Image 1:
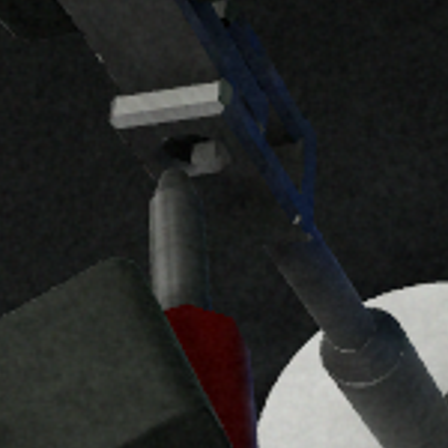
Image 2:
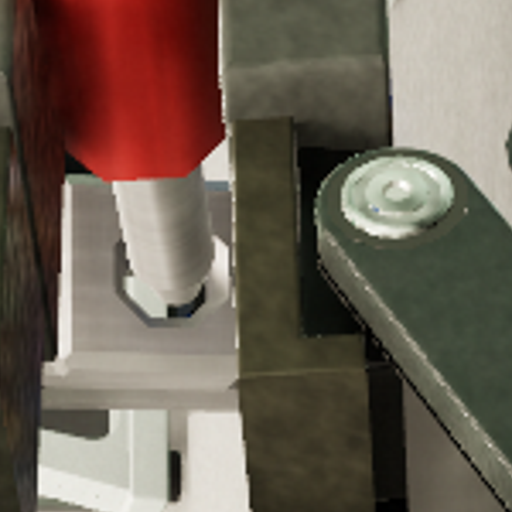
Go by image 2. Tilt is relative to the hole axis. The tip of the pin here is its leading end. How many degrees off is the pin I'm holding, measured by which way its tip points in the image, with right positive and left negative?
15.6°
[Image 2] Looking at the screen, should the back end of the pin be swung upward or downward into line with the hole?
downward
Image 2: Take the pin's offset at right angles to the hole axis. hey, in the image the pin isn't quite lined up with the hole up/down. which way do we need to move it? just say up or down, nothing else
up
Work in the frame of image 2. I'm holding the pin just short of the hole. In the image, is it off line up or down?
down
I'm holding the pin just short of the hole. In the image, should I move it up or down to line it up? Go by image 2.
up
